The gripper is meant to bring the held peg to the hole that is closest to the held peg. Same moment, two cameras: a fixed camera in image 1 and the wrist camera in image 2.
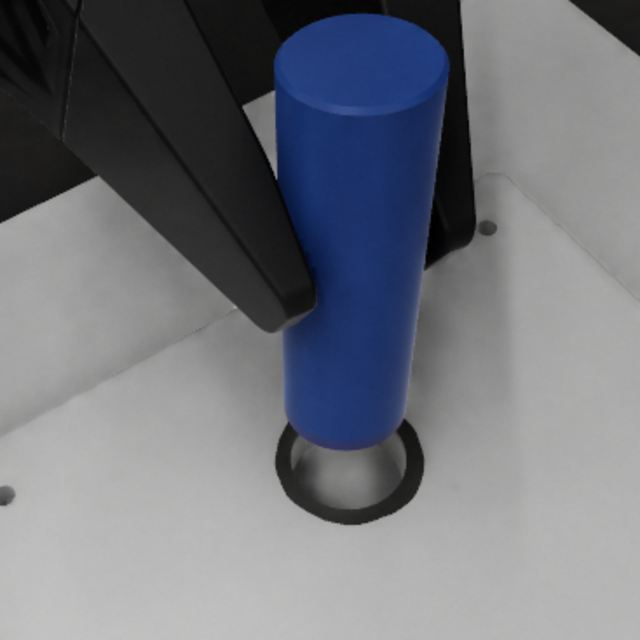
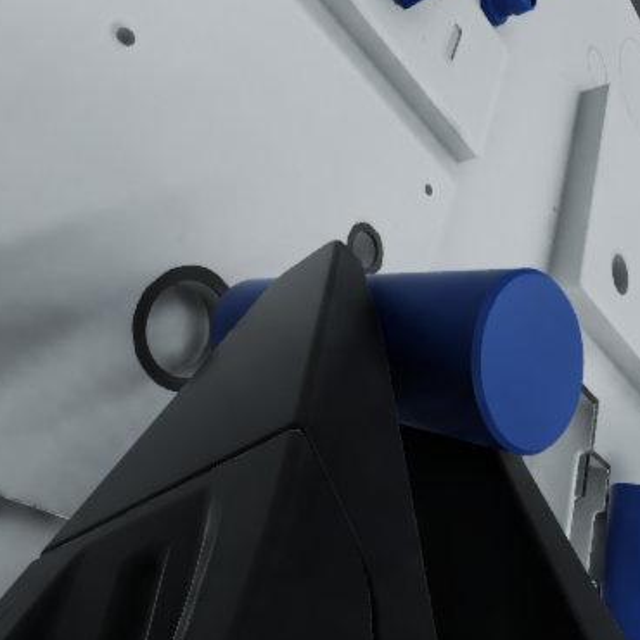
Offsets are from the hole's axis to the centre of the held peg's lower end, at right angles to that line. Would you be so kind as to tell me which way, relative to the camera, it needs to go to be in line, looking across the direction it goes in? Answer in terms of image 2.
Toward the camera
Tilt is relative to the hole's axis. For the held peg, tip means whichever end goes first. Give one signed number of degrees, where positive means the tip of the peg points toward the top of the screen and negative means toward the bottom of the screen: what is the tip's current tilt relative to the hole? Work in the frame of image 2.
3
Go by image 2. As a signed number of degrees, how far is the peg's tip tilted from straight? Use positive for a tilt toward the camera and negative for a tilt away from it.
-7°
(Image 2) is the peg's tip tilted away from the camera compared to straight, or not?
yes
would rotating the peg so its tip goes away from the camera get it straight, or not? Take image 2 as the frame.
no
